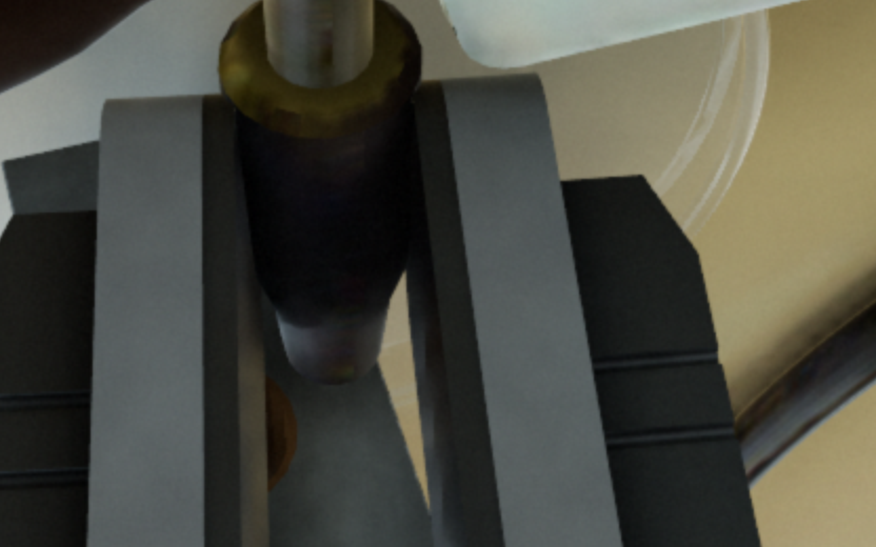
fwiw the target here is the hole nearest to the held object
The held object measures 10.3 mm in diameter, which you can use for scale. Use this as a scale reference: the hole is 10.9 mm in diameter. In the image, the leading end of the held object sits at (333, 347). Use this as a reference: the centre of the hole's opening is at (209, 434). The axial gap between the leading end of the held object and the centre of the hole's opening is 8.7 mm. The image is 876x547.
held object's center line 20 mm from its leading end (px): (324, 155)
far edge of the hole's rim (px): (205, 364)
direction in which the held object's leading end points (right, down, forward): [0.00, 0.53, 0.85]
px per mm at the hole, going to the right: 14.6
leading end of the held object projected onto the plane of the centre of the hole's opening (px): (334, 410)
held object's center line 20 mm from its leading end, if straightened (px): (332, 164)

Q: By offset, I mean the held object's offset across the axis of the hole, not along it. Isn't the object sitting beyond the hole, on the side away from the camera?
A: Yes

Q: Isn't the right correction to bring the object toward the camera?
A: Yes

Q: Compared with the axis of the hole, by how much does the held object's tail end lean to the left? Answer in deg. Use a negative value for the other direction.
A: 1.0

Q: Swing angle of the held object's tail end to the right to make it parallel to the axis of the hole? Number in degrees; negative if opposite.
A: 1.0

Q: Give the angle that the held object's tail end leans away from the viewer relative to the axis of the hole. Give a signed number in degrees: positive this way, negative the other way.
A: 1.9

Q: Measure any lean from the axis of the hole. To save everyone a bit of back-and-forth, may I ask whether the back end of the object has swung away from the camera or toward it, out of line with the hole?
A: Away
